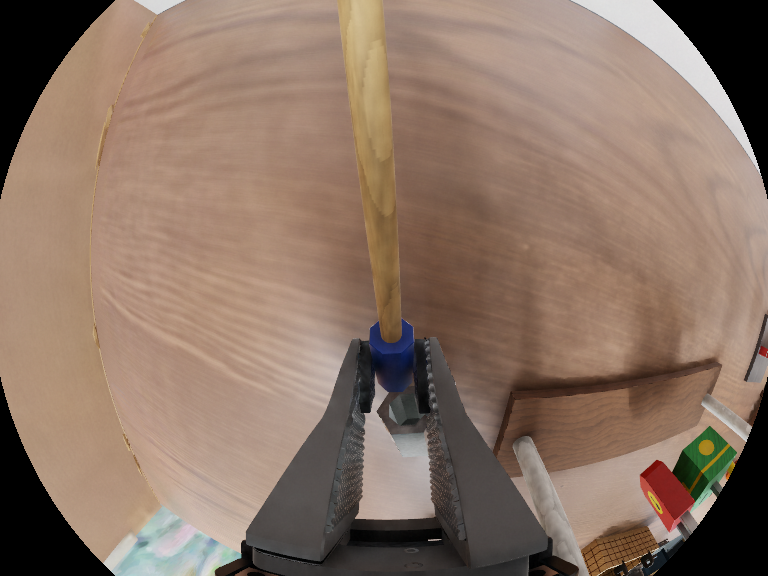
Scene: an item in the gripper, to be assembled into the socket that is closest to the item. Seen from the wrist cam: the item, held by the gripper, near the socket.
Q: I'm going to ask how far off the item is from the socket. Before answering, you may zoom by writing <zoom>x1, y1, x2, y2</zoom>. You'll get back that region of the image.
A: <zoom>310, 290, 490, 470</zoom>
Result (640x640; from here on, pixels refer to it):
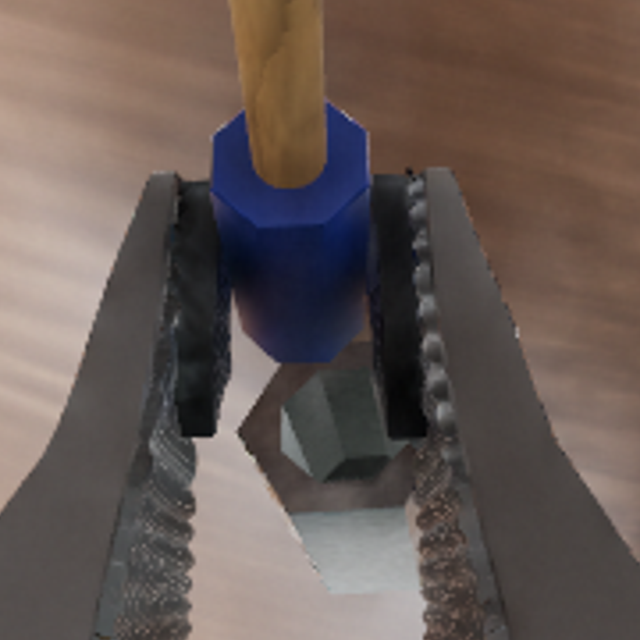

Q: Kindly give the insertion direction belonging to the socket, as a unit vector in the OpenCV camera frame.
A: [0.18, 0.75, 0.63]

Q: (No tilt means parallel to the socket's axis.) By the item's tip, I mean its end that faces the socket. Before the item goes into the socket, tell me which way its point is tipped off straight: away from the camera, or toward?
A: Away

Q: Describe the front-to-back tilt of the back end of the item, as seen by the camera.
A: Leaning toward the camera

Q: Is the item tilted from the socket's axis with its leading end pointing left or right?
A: left

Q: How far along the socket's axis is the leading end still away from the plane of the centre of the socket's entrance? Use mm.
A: 13.5 mm

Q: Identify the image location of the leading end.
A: (302, 309)

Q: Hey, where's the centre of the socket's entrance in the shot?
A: (344, 423)

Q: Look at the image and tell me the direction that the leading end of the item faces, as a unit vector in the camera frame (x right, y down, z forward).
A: [0.07, 0.67, 0.74]

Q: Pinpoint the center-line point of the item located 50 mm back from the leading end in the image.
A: (281, 65)

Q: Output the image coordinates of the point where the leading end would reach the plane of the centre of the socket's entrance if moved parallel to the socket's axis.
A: (317, 358)

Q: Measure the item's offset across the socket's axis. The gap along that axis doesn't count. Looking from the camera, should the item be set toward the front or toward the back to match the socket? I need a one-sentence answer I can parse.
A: It should be set toward the front.

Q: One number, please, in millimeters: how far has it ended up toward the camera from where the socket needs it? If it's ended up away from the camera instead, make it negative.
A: -10.7 mm
